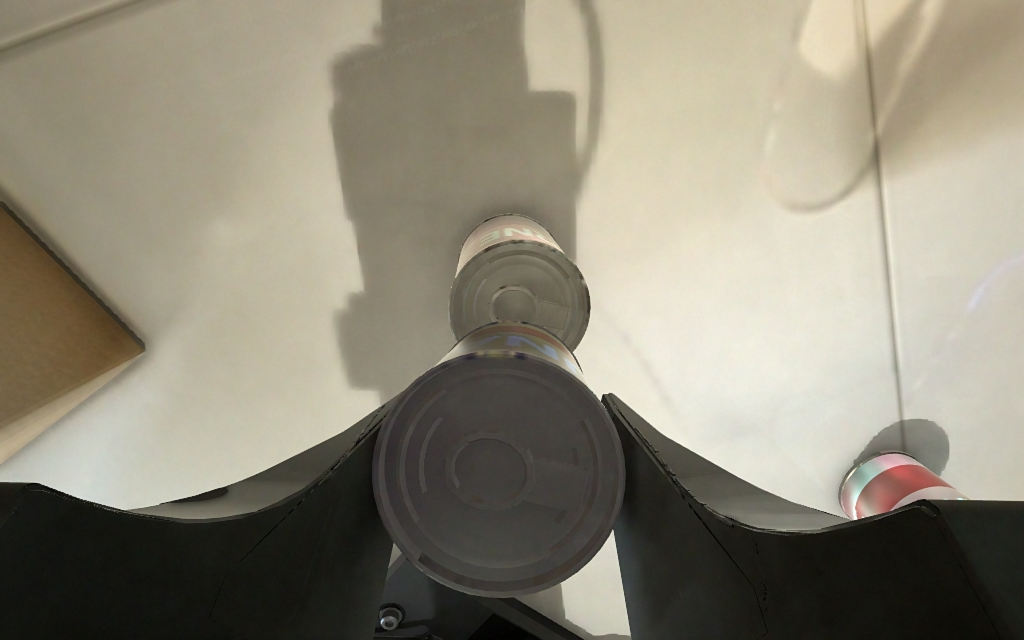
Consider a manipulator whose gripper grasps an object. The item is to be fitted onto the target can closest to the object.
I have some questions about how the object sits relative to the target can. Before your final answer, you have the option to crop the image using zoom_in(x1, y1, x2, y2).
zoom_in(250, 80, 810, 640)
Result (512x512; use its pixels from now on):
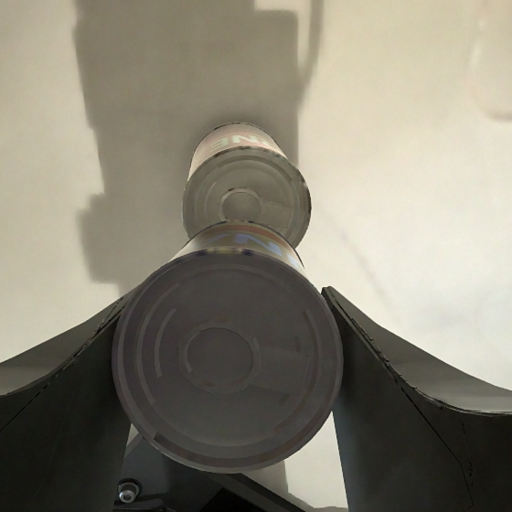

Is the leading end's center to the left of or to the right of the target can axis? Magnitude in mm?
Left, 8.3 mm

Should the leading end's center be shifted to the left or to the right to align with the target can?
Right

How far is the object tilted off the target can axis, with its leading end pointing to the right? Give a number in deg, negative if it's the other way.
3

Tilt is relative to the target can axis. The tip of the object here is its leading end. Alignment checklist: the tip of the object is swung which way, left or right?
right

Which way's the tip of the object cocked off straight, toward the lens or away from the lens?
Away

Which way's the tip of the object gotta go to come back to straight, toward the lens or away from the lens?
Toward

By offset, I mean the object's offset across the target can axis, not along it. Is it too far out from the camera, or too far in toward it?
Too far out from the camera, 25.2 mm.
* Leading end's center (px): (238, 287)
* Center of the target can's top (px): (246, 211)
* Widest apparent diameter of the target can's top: 131 px
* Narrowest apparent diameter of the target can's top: 125 px
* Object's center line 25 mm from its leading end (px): (236, 303)
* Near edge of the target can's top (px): (236, 146)
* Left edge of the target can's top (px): (181, 222)
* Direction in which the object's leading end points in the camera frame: [0.03, -0.08, 1.00]
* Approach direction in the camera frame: [-0.06, -0.31, 0.95]
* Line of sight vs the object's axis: 13°
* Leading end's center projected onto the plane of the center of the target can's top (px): (236, 270)
